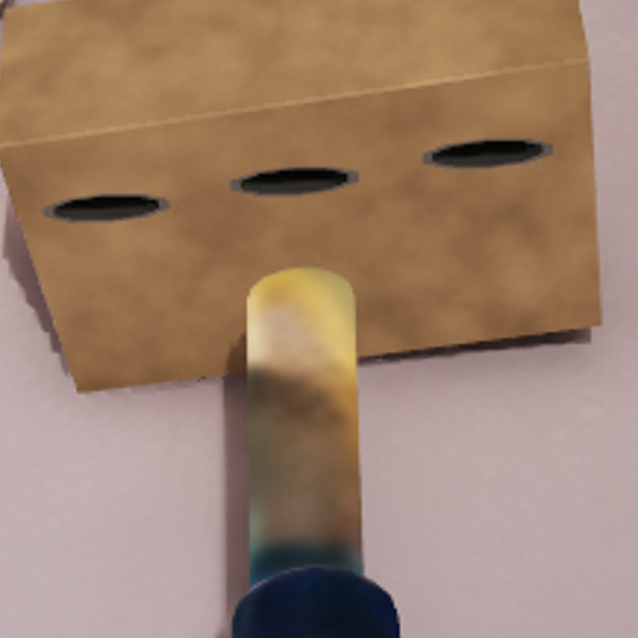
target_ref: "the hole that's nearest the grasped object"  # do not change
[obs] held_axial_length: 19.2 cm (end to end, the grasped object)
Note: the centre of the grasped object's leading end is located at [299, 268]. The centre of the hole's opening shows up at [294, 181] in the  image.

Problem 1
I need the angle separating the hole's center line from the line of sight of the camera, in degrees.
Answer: 42°
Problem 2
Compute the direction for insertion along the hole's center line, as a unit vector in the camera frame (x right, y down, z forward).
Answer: [0.00, -0.78, 0.62]
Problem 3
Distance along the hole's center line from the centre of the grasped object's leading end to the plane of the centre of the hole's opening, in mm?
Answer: 14.9 mm
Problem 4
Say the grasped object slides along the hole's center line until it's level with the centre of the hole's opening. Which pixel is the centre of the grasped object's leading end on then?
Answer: [296, 186]
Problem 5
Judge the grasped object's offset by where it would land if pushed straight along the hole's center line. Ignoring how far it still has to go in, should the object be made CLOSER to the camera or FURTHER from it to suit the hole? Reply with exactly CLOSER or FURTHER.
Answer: CLOSER
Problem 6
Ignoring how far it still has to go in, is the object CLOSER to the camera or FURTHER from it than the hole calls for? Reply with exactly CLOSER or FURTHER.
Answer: FURTHER
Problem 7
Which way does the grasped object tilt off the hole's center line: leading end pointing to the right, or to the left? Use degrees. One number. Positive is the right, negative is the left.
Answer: 1
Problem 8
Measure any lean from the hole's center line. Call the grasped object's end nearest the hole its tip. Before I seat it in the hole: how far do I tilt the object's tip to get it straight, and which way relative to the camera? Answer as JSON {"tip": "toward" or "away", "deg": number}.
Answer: {"tip": "away", "deg": 2}
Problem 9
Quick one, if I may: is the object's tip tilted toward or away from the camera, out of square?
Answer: Toward
